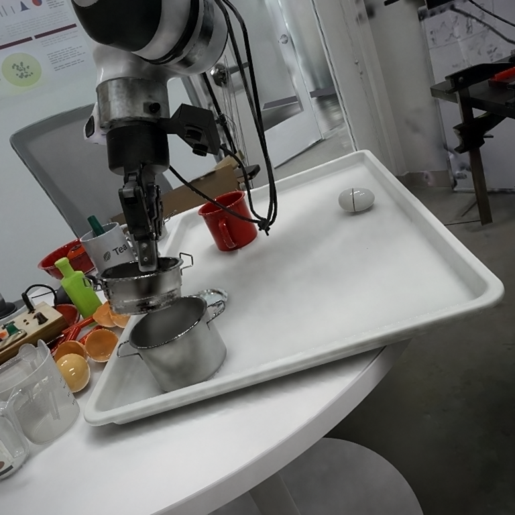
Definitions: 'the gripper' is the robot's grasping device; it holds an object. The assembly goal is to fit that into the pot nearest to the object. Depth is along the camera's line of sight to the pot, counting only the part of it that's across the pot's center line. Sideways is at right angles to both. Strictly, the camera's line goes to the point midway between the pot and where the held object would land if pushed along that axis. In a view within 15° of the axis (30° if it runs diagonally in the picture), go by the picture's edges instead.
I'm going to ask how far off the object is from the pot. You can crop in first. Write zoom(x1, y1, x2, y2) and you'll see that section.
zoom(100, 220, 280, 400)
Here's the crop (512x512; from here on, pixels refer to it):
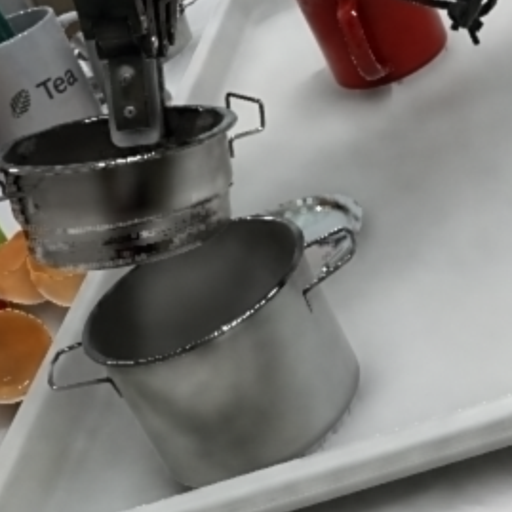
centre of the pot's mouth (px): (192, 284)
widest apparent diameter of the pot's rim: 232 px
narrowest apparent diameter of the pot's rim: 94 px
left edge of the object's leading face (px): (33, 260)
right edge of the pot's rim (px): (291, 228)
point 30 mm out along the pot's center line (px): (159, 223)
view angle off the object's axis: 74 degrees
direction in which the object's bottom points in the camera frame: [0.12, 0.97, 0.21]
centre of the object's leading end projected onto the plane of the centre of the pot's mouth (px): (151, 271)
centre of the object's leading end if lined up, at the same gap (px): (174, 250)

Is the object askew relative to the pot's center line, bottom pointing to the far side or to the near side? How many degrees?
near side, 6 degrees

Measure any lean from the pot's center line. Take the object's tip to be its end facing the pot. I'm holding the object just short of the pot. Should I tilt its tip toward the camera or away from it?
Away from the camera.

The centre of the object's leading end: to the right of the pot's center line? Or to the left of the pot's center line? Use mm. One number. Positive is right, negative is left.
-12

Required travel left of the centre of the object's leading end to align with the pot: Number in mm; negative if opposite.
-12

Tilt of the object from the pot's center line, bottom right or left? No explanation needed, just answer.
left

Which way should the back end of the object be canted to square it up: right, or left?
It should be canted left.

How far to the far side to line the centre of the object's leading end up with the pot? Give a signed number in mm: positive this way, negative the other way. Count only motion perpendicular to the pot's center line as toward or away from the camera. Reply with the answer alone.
-32

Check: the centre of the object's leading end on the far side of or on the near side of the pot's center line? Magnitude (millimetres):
far side, 32 mm
